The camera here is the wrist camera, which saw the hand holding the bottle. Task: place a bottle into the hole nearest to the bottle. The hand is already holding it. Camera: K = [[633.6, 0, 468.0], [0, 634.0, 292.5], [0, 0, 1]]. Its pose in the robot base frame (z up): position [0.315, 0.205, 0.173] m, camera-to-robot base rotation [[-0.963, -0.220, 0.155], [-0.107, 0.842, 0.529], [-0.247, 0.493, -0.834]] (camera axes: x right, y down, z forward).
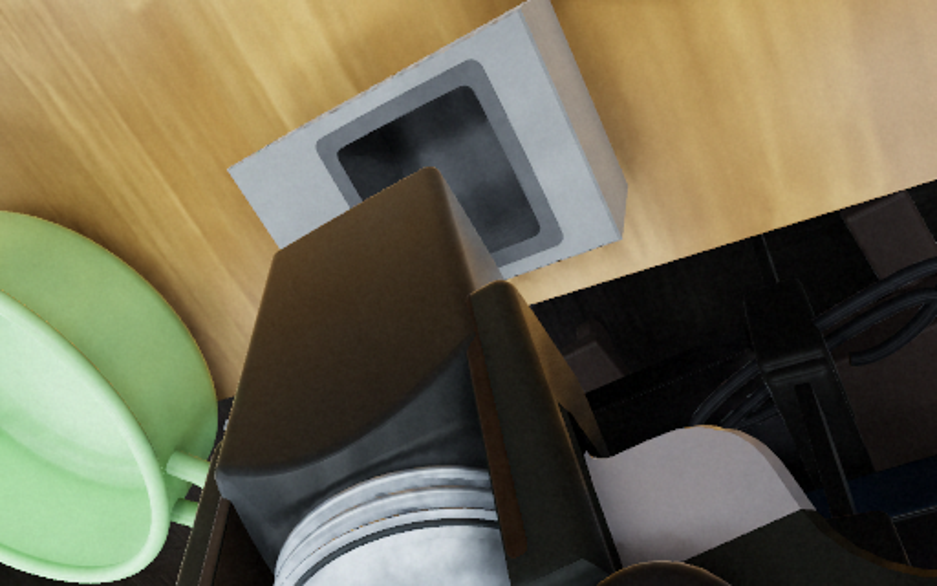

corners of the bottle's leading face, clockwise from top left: (266, 254), (433, 158), (519, 302), (371, 379)
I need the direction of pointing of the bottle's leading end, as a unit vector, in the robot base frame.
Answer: [0.38, 0.02, -0.92]
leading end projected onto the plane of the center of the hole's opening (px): (460, 194)
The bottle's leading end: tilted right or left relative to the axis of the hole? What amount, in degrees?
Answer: 23 degrees left
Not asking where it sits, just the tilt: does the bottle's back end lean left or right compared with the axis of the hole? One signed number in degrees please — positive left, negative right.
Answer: -23
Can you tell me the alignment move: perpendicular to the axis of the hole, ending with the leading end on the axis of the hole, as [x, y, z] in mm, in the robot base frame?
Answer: [5.6, 0.6, 0.0]
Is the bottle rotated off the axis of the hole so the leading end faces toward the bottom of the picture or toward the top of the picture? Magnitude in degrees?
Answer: 1 degree up
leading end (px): (399, 279)
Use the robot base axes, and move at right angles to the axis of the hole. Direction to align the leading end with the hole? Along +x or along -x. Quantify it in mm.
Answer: 6 mm +x
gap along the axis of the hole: 43 mm
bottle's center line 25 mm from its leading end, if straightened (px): (343, 359)
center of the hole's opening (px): (437, 192)
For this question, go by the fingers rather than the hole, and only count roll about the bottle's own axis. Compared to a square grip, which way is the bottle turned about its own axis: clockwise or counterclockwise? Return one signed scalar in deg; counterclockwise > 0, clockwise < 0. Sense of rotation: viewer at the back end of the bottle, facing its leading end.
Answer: -3
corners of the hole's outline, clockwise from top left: (332, 151), (469, 80), (544, 233), (411, 283)
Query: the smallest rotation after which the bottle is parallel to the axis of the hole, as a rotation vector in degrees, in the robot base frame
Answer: [-1, 23, 0]
